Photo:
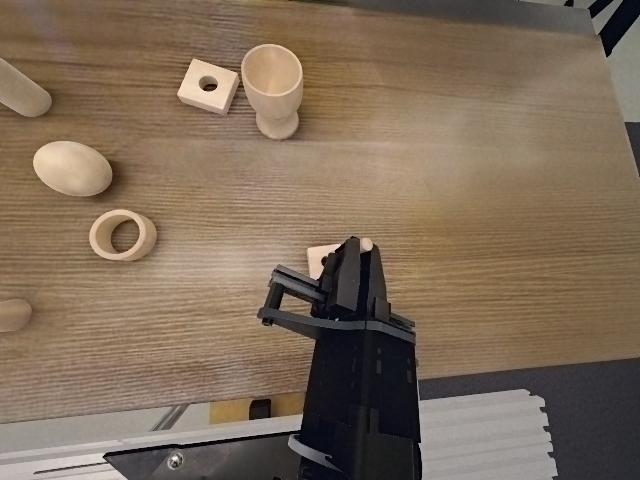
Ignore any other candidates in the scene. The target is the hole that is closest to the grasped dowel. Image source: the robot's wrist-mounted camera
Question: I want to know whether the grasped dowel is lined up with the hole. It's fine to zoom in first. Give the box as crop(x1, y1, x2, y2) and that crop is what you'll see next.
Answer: crop(280, 220, 380, 320)
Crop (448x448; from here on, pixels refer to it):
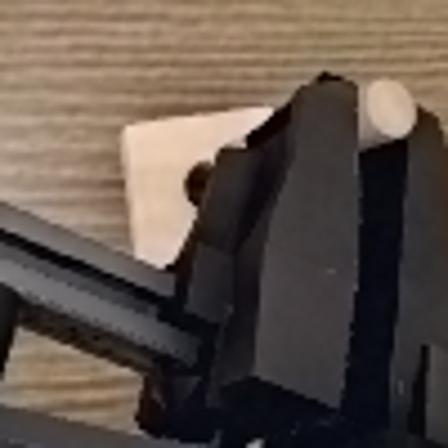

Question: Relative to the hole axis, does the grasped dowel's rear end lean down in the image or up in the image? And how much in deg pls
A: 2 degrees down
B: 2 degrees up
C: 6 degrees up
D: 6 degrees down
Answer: C

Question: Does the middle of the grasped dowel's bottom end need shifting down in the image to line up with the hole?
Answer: yes

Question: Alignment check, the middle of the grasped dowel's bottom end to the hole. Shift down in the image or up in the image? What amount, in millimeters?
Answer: 3.5 mm down

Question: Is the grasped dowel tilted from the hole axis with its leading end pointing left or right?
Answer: left

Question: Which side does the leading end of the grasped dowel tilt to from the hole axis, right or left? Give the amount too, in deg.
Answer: 18 degrees left
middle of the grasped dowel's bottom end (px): (231, 166)
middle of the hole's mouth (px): (210, 185)
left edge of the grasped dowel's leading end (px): (210, 164)
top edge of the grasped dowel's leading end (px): (230, 143)
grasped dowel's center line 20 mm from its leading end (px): (286, 144)
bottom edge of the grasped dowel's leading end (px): (233, 189)
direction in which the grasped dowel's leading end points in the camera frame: [-0.42, 0.25, 0.87]

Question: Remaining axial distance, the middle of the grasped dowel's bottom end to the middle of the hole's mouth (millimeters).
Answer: Unclear when looking along the axis: about 0 to 19 mm. A side view would help.
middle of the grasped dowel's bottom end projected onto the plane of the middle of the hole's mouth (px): (228, 167)
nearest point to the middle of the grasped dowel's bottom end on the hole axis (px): (213, 184)
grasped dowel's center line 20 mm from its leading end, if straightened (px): (251, 156)
